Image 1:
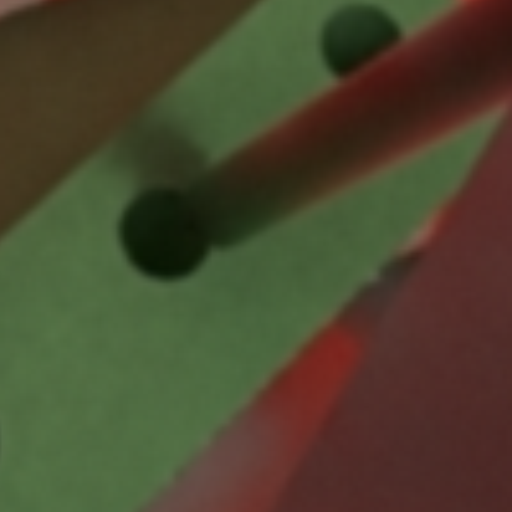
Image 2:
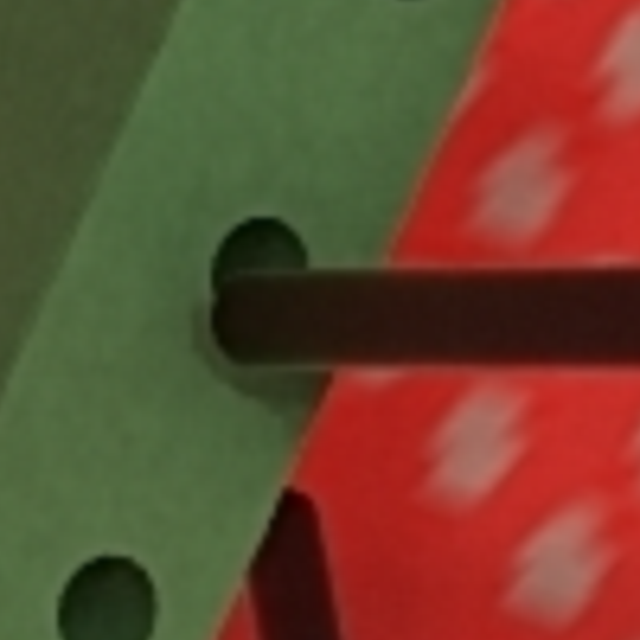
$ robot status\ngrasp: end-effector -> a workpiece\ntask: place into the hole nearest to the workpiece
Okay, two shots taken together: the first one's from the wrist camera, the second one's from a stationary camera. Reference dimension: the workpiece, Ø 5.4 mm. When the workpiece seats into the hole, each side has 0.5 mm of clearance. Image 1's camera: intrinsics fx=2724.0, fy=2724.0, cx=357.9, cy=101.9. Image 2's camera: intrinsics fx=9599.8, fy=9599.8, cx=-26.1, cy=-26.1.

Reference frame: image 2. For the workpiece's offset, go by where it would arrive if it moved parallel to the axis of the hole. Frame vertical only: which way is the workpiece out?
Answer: Toward the bottom

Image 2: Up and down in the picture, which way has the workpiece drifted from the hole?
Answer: Down

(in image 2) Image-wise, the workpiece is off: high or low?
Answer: Low

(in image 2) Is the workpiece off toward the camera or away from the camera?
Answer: toward the camera

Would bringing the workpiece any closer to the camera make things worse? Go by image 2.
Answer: Yes

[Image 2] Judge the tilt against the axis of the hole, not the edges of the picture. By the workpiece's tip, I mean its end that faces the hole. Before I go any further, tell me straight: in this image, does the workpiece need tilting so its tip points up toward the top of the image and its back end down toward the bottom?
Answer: Yes

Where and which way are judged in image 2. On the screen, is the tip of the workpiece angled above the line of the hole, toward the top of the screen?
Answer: No
